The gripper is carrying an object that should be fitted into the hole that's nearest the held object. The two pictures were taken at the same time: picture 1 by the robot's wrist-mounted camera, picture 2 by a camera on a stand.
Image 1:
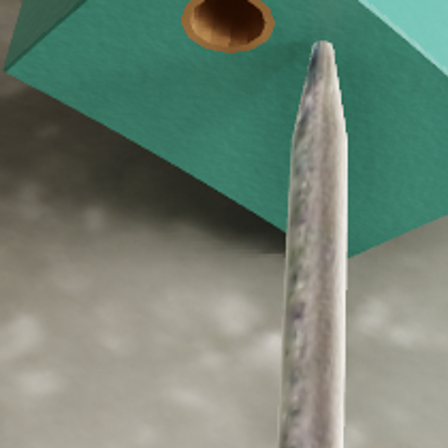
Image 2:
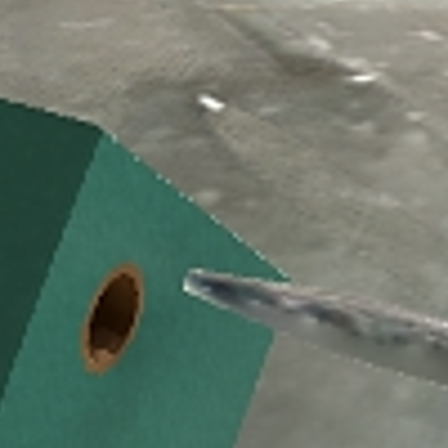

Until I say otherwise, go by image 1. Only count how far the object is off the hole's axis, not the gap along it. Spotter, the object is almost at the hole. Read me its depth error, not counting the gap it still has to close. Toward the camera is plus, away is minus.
-1.3 mm
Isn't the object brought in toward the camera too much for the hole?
No
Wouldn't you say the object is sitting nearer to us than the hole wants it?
No
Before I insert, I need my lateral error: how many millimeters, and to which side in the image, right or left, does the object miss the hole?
9.7 mm, right
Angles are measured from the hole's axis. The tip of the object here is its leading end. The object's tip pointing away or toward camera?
away
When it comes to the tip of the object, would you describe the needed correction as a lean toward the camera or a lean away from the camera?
Toward
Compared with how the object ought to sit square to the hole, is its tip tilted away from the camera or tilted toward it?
Away from the camera
